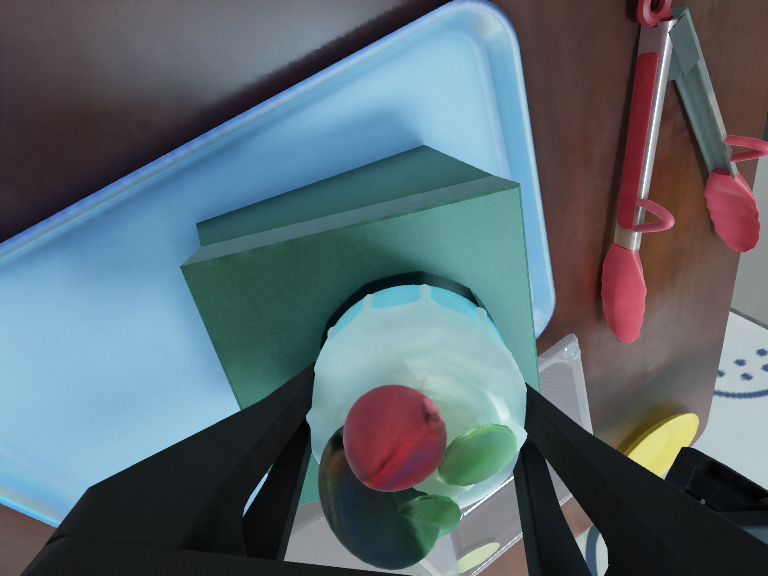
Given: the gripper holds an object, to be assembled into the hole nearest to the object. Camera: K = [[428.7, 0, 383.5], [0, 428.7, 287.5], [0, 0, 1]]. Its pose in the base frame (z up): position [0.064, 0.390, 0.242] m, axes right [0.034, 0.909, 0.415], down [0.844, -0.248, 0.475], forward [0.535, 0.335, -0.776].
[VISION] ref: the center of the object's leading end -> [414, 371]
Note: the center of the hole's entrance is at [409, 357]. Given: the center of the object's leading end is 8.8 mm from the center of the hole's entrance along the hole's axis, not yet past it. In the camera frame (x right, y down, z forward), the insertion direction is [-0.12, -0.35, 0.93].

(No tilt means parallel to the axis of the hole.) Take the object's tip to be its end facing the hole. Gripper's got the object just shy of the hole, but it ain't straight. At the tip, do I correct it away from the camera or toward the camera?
Toward
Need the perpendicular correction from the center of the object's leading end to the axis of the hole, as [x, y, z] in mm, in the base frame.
[-0.5, 0.0, -0.1]
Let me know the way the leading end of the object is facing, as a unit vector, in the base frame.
[0.22, 0.45, -0.87]
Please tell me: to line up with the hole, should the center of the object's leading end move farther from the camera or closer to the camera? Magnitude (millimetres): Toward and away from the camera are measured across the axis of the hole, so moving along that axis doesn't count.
0.5 mm closer
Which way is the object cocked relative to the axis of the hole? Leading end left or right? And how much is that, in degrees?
9° right
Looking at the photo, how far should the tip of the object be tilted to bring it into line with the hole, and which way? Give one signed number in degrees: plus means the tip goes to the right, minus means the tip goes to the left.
-9°
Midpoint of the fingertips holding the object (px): [416, 387]
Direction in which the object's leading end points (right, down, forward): [0.06, -0.33, 0.94]
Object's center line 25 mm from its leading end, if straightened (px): [429, 414]
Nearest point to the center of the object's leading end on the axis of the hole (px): [414, 370]
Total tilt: 10°
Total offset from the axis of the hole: 0.5 mm
